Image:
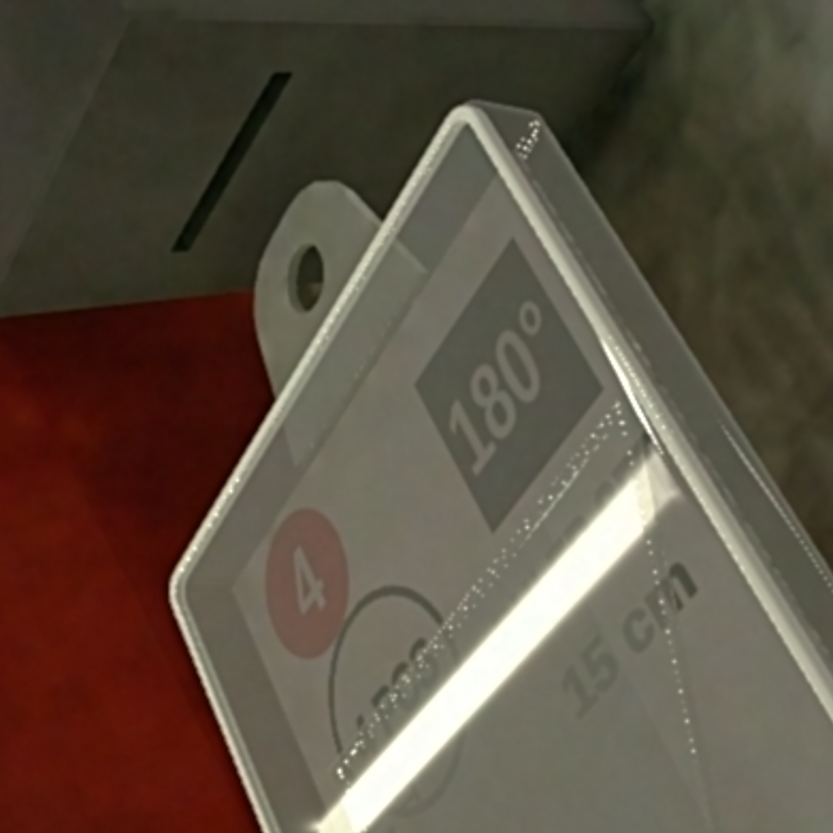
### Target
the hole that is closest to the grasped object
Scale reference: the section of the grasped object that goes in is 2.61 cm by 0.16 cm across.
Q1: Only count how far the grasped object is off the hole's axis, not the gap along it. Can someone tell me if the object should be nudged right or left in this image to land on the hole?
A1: It should be nudged left.

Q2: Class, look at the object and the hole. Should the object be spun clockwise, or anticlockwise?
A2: anticlockwise

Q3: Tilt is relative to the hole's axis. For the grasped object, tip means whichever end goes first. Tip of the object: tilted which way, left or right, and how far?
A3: 4° to the right

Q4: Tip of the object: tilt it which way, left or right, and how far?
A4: 4° to the left

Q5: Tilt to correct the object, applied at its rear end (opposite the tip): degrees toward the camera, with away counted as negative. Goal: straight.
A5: -12°

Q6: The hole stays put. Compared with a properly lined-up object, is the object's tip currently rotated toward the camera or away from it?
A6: The tip is rotated 12° away from the camera.

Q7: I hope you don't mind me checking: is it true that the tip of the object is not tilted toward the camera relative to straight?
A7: Yes
